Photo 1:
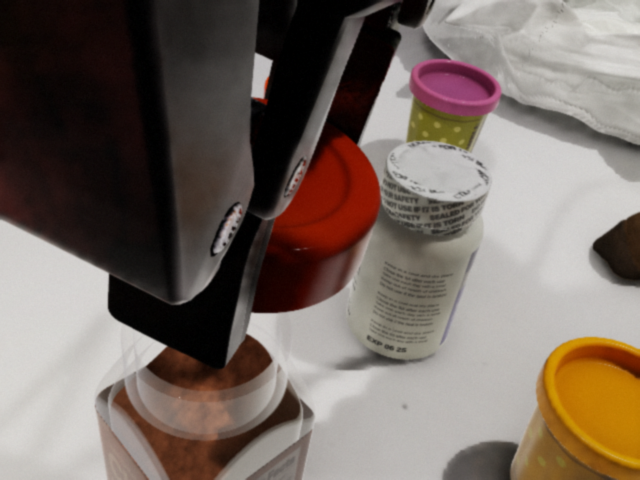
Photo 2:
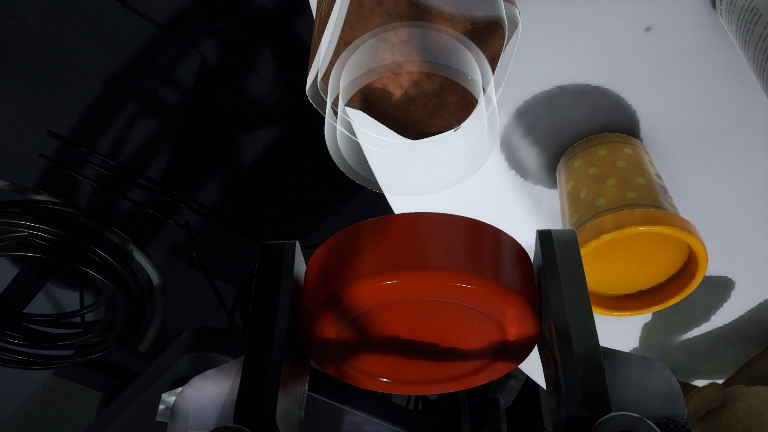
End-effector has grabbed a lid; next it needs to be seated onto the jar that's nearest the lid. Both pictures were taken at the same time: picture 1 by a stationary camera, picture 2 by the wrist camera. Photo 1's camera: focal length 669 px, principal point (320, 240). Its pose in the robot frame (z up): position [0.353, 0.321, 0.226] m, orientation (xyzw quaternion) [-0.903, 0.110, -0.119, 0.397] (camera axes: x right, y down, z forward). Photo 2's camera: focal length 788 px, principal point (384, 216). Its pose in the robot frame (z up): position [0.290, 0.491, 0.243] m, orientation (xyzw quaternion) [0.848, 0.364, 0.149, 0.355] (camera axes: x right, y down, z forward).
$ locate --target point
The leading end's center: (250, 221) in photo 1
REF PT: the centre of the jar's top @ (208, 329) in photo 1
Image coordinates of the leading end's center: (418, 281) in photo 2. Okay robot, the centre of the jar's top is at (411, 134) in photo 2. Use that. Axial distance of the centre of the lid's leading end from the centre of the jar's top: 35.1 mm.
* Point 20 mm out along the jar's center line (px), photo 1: (210, 265)
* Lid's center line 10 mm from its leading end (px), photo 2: (420, 326)
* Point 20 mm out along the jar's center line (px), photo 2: (413, 198)
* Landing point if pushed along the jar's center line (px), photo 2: (414, 162)
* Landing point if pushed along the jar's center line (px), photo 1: (241, 341)
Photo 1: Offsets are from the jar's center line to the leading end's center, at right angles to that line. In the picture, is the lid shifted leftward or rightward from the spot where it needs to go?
It's shifted rightward.
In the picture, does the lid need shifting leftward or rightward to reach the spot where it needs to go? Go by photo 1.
It needs shifting leftward.
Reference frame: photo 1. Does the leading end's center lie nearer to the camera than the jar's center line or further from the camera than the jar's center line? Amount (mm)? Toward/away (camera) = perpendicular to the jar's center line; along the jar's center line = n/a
Nearer, 3.3 mm
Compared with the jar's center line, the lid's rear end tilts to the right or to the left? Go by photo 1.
Right
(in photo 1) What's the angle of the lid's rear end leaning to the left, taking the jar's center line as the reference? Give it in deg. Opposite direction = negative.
-6
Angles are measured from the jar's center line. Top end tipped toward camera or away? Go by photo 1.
toward
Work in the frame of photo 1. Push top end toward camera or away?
away
